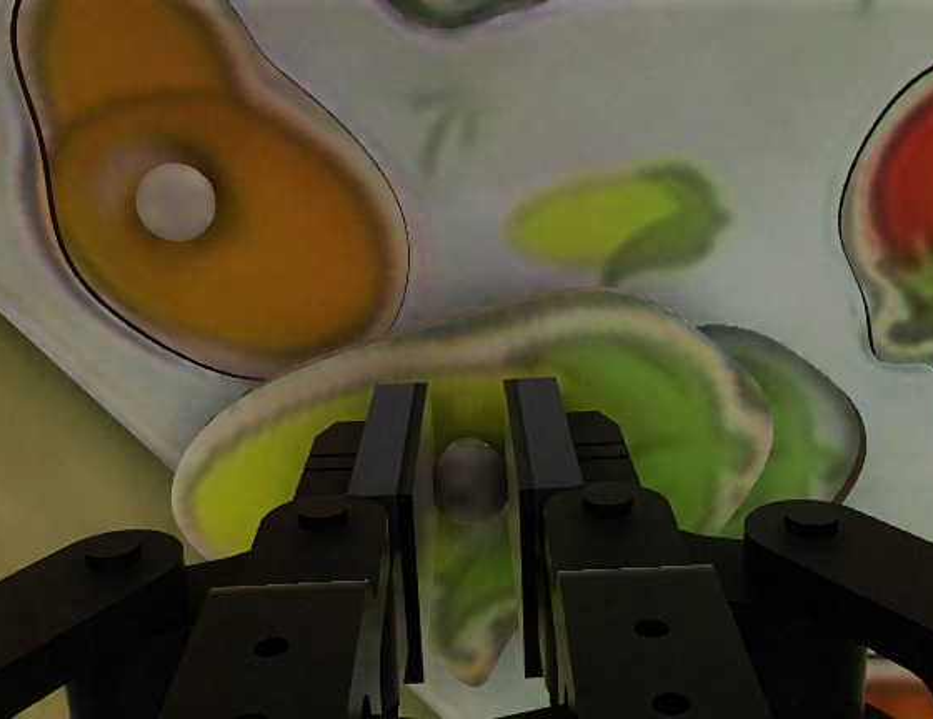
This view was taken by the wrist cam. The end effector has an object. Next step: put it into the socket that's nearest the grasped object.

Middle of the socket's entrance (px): [615, 488]
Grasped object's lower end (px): [483, 470]
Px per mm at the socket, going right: 6.3
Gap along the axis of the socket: 20 mm
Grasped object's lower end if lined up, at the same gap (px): [634, 535]
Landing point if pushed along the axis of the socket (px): [479, 428]
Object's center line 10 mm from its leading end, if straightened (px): [485, 495]

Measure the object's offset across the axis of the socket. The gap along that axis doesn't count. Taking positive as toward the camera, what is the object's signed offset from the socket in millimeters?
+15 mm

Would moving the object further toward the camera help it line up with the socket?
No
